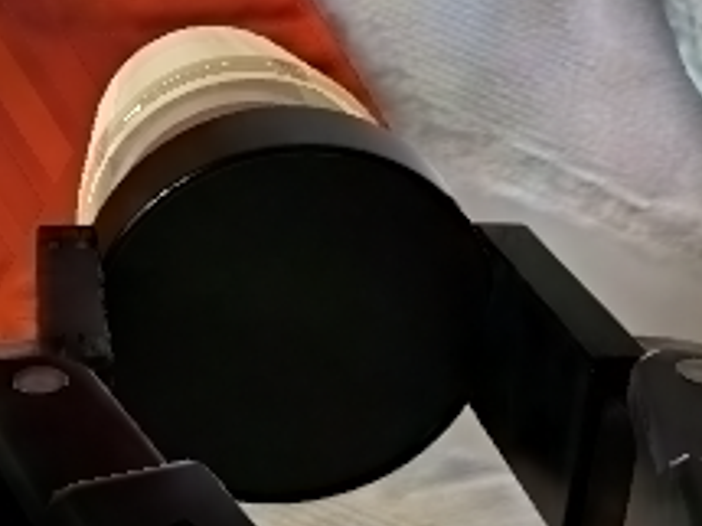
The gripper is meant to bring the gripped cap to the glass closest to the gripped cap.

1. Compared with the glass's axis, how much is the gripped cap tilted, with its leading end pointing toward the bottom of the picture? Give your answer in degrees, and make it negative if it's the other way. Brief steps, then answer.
Leading end at (272, 287)
10 mm back along its center line: (287, 328)
If it were straight, that would be at (281, 308)
The difference has a component of 20.6 px toward the bottom of the picture
At about 8.16 px/mm, that's 20.6 / 8.16 = 2.5 mm
Its back end leans asin(2.5 / 10) = 14° that way, so its leading end points toward the top of the picture
Answer: -14
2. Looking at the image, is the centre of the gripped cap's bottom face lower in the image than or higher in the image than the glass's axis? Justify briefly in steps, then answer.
Leading end at (272, 287), glass at (251, 246)
Gap along the axis ≈ 9.3 mm
Pushed straight on, it lands at (265, 270)
Its miss has a component of 23.7 px toward the bottom of the picture
Scale that way ≈ 7.37 px/mm
Offset = 23.7 / 7.37 = 3.2 mm
Answer: lower
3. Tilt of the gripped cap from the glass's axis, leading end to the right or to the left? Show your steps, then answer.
Leading end at (272, 287)
10 mm back along its center line: (287, 328)
If it were straight, that would be at (281, 308)
The difference has a component of 7.0 px to the right
At about 8.49 px/mm, that's 7.0 / 8.49 = 0.8 mm
Its back end leans asin(0.8 / 10) = 5° that way, so its leading end points to the left
Answer: left
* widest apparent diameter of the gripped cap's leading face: 395 px
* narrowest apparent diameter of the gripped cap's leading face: 339 px
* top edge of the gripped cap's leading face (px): (287, 104)
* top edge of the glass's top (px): (256, 76)
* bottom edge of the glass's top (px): (247, 409)
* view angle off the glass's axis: 13°
